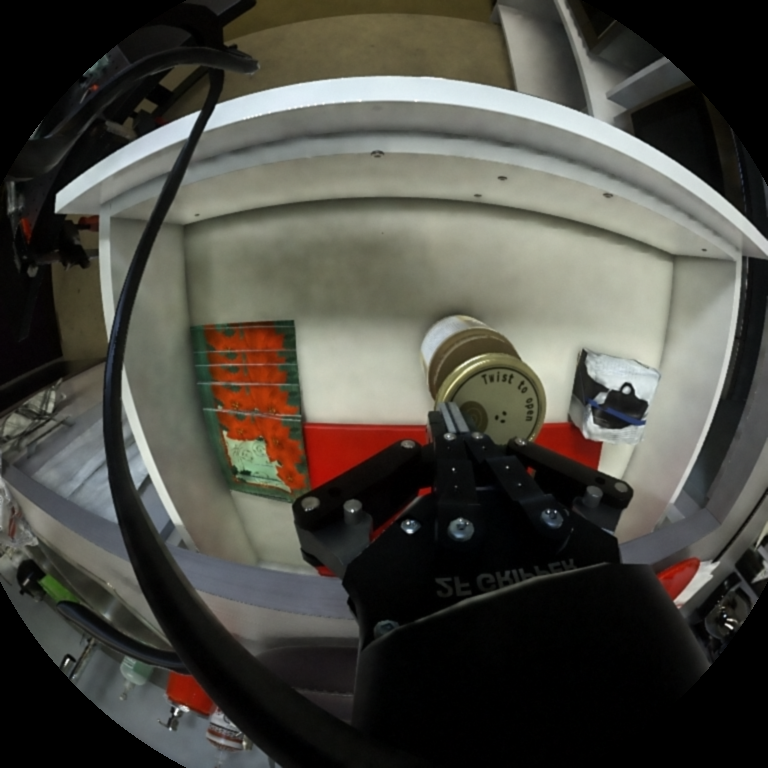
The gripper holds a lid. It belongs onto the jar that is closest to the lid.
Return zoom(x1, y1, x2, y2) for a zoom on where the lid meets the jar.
zoom(350, 290, 590, 530)
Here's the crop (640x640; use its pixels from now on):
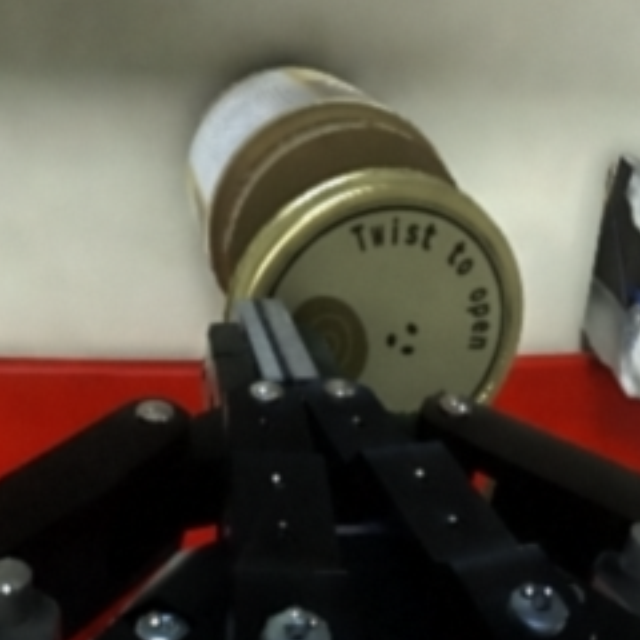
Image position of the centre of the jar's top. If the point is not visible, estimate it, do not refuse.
(354, 252)
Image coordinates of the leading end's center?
(375, 323)
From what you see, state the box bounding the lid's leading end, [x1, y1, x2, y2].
[222, 168, 512, 460]
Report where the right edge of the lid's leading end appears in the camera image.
(510, 320)
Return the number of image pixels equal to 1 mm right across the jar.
3.6
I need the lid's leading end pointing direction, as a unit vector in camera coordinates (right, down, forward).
[0.01, -0.27, 0.96]
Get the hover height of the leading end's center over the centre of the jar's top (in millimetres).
27.4
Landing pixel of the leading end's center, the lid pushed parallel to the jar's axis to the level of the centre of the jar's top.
(344, 277)
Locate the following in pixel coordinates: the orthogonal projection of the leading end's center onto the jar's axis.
(387, 295)
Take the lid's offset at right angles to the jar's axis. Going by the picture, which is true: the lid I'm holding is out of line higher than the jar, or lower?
lower
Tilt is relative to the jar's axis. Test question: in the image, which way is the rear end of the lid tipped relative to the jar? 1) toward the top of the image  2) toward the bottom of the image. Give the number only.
1
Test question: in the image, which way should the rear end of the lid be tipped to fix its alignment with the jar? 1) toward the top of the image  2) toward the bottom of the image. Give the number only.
2
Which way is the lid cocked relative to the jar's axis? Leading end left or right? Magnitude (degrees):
1 degree left
